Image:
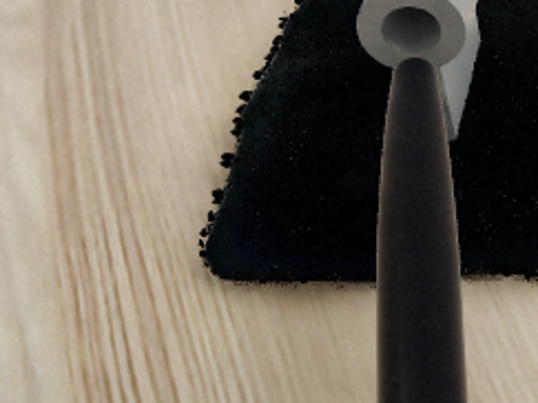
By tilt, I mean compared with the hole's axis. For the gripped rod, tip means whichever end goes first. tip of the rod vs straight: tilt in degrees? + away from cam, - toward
+6°
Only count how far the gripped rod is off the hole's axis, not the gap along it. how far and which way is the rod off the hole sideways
2.6 mm right
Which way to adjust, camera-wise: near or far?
Near.
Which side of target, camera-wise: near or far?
Far.
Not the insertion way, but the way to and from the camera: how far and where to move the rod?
1.8 mm closer to the camera
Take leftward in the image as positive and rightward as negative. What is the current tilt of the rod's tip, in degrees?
9°
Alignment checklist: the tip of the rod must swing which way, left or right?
right
